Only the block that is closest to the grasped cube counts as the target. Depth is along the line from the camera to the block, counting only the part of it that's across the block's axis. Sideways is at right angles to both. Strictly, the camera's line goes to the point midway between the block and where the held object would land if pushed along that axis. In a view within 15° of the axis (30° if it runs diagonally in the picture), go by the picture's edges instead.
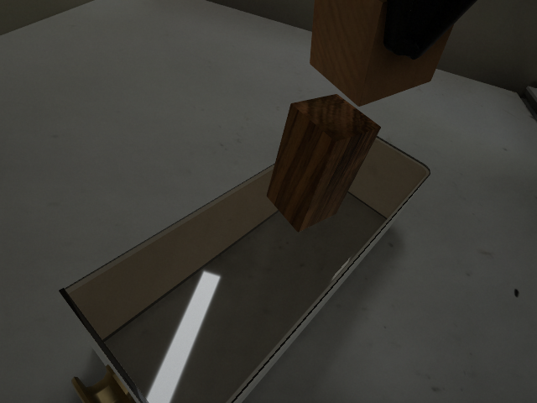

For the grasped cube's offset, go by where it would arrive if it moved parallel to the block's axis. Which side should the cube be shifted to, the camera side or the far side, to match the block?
The far side, 12.9 mm.
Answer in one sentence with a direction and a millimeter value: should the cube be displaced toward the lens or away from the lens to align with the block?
It should be displaced 12.9 mm away from the lens.
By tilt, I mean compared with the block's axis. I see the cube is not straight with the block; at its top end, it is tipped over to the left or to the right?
It is tipped to the left.
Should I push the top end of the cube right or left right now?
Right
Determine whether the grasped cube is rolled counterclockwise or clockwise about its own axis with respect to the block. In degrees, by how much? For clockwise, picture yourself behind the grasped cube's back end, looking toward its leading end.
Clockwise, 8°
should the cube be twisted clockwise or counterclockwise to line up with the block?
counterclockwise
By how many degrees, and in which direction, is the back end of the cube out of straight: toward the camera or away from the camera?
10°, toward the camera
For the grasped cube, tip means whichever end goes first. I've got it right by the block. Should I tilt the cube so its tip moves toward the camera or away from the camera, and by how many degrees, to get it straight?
Tip toward the camera, 10°
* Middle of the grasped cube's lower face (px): [367, 72]
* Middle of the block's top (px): [336, 114]
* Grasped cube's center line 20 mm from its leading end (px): [382, 9]
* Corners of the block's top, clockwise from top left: [289, 102], [336, 93], [382, 127], [335, 141]
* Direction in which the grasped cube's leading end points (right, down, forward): [0.03, 0.61, 0.79]
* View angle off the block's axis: 62°
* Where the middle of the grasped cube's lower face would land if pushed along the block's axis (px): [341, 133]
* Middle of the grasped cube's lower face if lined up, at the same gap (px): [359, 56]
